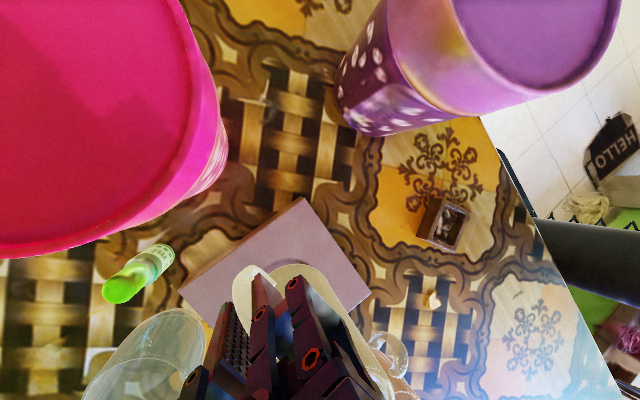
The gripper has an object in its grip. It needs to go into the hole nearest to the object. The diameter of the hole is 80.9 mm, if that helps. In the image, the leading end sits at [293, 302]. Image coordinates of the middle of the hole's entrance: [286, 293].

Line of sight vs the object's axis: 29.8°
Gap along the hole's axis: 33.5 mm
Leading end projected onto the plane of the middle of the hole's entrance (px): [288, 288]
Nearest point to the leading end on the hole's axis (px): [291, 308]
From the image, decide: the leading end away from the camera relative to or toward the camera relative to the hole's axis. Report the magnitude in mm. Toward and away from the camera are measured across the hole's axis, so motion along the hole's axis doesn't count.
Toward, 5.5 mm
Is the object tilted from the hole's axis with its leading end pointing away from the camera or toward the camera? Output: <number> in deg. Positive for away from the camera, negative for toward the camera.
-2.2
